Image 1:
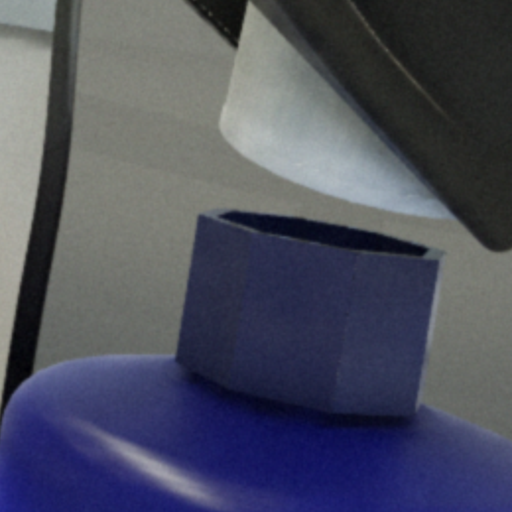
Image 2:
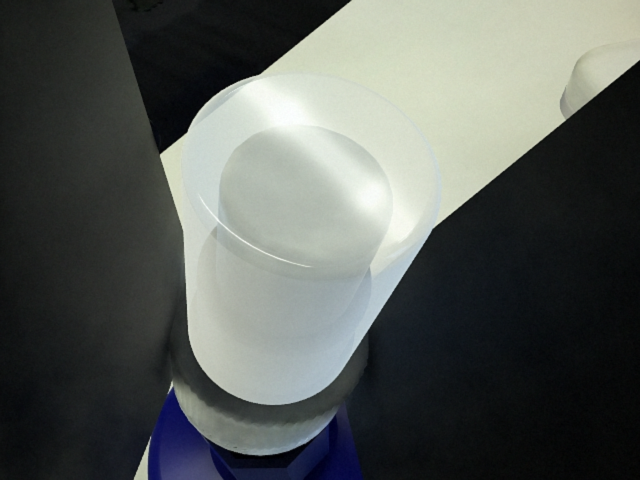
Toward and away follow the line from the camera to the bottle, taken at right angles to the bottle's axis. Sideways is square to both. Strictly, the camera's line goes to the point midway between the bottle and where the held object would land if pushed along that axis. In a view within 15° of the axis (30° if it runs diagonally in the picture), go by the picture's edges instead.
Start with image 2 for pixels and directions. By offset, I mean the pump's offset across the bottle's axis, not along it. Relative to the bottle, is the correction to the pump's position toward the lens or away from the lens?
Toward the lens
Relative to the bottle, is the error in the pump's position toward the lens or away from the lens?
Away from the lens
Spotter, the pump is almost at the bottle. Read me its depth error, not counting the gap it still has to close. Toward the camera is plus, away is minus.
-3.2 mm
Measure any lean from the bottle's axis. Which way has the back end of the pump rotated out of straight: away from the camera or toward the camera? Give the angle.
Toward the camera, 10°
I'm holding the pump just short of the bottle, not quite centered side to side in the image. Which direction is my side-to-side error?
Rightward.
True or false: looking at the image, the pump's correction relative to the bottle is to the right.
False
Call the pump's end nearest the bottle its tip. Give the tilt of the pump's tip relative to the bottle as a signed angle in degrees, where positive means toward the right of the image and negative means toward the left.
-10°
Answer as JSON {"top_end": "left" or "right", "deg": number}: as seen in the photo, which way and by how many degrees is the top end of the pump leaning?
{"top_end": "right", "deg": 10}
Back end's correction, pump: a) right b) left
b
